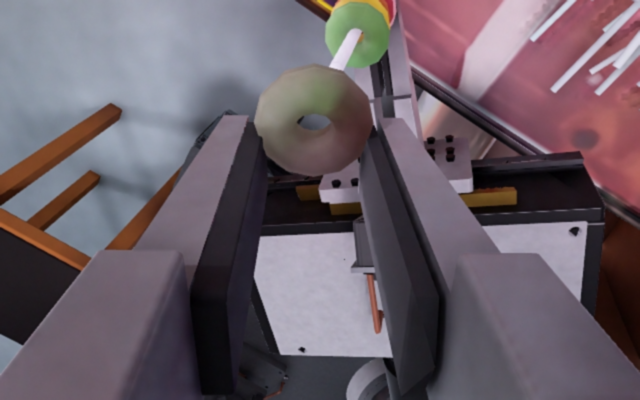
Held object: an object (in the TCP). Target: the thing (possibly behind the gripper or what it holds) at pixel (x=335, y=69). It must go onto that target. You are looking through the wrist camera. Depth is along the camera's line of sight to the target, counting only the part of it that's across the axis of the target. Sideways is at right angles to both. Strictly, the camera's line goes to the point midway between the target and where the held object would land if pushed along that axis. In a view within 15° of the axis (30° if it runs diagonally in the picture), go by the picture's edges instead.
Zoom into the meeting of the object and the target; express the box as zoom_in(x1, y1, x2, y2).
zoom_in(180, 0, 400, 220)
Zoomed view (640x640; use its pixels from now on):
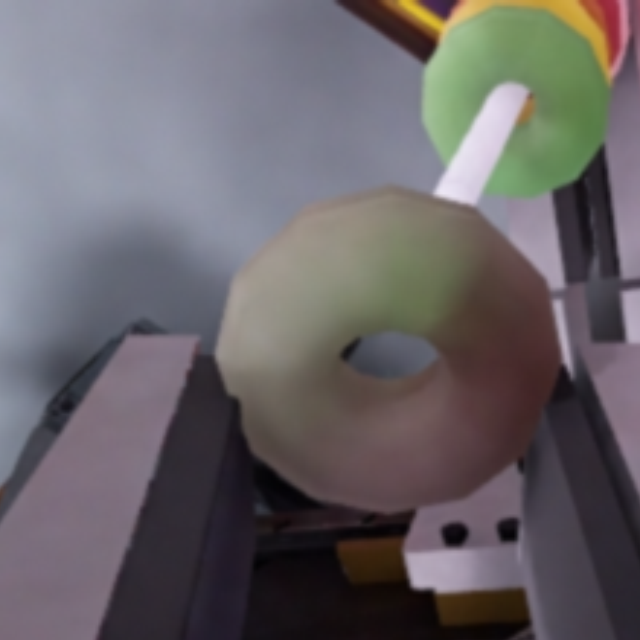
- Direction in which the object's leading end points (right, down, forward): [-0.02, -0.67, 0.75]
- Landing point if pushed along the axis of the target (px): (488, 145)

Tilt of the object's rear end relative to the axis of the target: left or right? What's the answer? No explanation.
Right

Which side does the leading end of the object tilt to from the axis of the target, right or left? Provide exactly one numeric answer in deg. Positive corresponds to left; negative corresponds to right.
15

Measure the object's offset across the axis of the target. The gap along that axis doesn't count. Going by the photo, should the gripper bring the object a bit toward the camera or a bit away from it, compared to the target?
A bit away from the camera, 5 mm.
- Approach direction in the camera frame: [0.21, -0.53, 0.82]
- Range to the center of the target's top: 11.3 cm
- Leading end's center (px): (389, 318)
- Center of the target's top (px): (451, 202)
